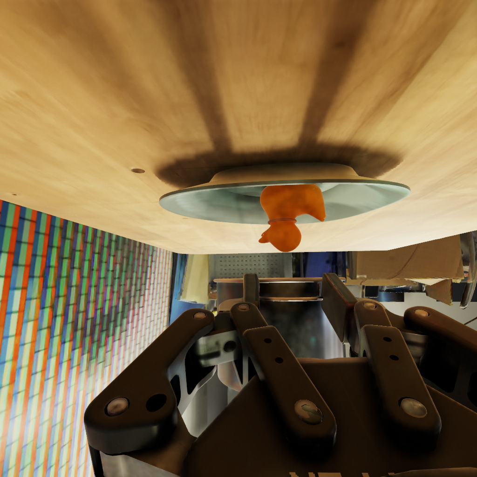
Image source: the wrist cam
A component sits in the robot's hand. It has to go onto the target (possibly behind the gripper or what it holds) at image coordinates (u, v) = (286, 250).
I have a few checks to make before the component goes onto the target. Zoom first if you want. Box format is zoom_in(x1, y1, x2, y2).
zoom_in(180, 180, 390, 390)
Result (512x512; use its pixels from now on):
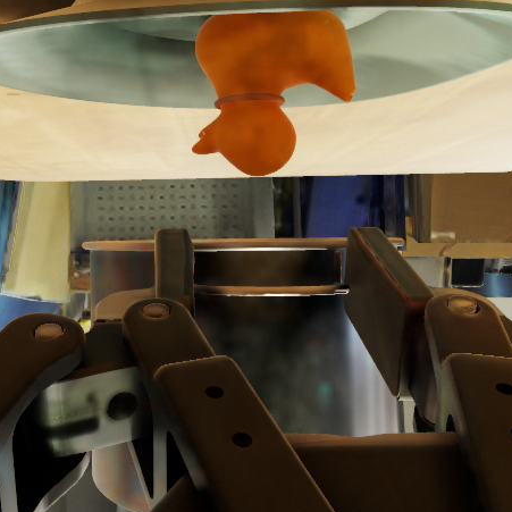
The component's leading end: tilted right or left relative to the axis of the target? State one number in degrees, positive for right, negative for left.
0.0
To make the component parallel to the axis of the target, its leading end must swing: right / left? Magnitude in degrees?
0.0°
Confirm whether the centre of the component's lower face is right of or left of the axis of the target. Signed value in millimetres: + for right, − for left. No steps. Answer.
-7.0
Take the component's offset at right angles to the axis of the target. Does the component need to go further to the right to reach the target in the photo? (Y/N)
Y
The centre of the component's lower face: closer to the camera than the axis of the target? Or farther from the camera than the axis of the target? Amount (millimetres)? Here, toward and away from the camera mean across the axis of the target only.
Unclear from this view: probably between 11.0 mm closer and 5.0 mm farther. A closer look or another angle would help.
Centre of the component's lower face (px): (238, 239)
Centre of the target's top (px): (259, 172)
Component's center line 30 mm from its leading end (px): (241, 339)
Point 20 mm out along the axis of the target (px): (261, 237)
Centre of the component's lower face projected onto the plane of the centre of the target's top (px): (236, 172)
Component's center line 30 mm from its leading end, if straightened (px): (241, 339)
